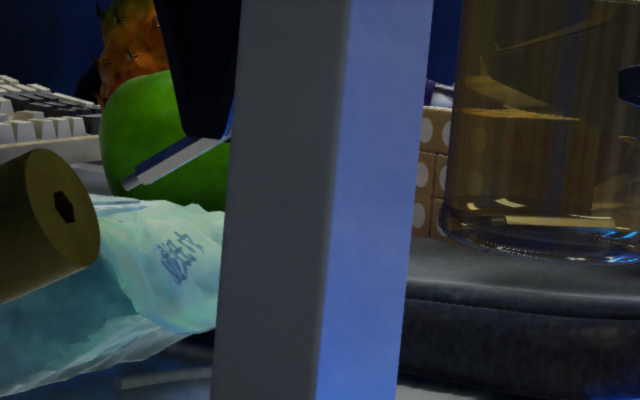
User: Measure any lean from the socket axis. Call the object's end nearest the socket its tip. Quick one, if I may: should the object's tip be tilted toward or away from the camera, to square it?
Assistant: Toward

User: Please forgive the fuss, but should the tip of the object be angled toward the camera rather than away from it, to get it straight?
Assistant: Yes

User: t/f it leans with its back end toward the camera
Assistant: true

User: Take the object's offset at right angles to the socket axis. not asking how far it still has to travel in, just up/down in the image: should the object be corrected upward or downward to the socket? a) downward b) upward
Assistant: b

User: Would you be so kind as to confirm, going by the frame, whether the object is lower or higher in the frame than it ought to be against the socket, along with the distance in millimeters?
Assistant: Lower, 1.3 mm

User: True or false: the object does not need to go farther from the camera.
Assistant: True

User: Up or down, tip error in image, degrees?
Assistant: Down 5°

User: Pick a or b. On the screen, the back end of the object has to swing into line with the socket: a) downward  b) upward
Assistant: a

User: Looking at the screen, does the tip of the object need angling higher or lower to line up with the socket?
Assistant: Higher
